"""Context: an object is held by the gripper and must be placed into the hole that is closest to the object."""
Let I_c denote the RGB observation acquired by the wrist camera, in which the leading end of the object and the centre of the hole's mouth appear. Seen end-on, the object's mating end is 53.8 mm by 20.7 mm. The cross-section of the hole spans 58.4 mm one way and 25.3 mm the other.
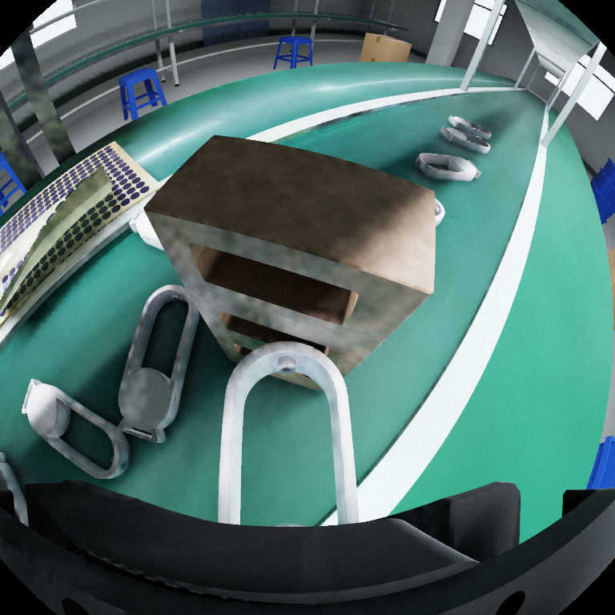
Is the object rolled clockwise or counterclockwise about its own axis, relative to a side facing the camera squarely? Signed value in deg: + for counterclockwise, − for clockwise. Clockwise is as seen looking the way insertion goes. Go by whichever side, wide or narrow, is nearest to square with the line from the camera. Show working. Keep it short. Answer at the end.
Across its leading end, its midline runs from (269, 349) to (303, 349)
Square to the camera, that would run from (269, 348) to (303, 349)
So it's rolled about 1° counterclockwise
=> 1

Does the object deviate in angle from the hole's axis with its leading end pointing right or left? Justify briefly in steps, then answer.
Leading end at (286, 349)
50 mm back along its center line: (287, 450)
If it were straight, that would be at (252, 445)
The difference has a component of 31.9 px right
At about 2.28 px/mm, that's 31.9 / 2.28 = 14.0 mm
Its tail end leans asin(14.0 / 50) = 16° that way, so its leading end points left
=> left

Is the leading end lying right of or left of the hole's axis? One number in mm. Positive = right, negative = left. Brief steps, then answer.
Leading end at (286, 349), hole at (272, 337)
Gap along the axis ≈ 3.7 mm
Pushed straight in, it lands at (288, 342)
Its miss has a component of 17.5 px right
Scale that way ≈ 1.99 px/mm
Offset = 17.5 / 1.99 = 8.8 mm
=> 8.8

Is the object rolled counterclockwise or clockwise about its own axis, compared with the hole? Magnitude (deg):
counterclockwise, 4 deg

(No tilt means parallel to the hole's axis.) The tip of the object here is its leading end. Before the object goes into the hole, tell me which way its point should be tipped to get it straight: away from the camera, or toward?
Toward

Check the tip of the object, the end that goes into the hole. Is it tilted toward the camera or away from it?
Away from it

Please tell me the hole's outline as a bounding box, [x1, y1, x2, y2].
[215, 309, 331, 361]

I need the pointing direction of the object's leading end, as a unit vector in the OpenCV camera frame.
[-0.04, -0.79, 0.62]

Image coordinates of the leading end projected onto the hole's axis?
(269, 343)
